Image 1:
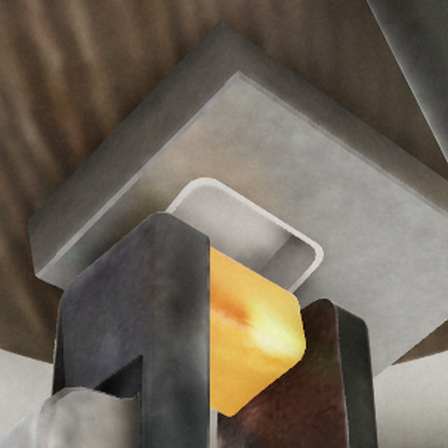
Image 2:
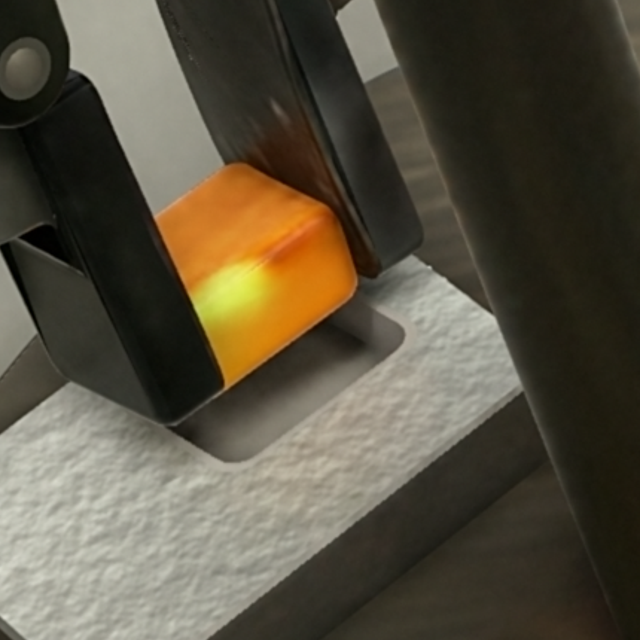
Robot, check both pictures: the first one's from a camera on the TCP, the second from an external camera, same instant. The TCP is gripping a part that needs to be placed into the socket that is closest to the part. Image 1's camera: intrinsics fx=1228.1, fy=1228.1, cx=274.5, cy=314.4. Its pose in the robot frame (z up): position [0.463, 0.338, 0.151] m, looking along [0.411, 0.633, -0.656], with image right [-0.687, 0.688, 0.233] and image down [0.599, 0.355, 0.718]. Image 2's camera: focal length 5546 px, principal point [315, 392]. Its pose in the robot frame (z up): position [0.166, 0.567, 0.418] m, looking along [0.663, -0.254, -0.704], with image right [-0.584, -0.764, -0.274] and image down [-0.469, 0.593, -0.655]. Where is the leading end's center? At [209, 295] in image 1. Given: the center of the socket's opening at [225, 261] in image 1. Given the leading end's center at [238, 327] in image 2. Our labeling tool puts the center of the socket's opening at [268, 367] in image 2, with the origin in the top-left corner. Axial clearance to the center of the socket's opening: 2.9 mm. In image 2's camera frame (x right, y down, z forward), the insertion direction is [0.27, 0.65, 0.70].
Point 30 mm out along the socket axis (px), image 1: [280, 442]
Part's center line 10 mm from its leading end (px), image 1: [221, 354]
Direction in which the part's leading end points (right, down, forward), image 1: [-0.19, -0.75, 0.63]
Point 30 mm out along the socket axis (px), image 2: [179, 156]
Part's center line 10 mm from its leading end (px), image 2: [205, 255]
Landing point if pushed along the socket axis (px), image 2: [246, 347]
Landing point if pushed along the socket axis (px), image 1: [204, 279]

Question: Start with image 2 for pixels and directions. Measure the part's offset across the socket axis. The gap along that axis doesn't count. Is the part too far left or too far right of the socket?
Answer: left

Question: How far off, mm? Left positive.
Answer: 1 mm

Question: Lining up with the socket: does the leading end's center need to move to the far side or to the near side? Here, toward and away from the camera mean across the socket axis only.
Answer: Near side

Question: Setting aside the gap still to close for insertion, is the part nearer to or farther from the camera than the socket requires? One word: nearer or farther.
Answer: farther

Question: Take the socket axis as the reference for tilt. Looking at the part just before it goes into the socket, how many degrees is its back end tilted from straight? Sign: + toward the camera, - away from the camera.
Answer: -3°

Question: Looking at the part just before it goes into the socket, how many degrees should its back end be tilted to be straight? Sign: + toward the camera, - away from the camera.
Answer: +3°

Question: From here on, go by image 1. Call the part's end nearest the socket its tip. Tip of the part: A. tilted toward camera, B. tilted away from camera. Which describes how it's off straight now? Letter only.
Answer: A

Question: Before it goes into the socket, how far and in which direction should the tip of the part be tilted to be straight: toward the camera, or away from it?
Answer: 2° away from the camera

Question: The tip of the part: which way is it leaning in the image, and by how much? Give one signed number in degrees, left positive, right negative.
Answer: -3°

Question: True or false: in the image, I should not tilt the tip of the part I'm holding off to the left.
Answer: False
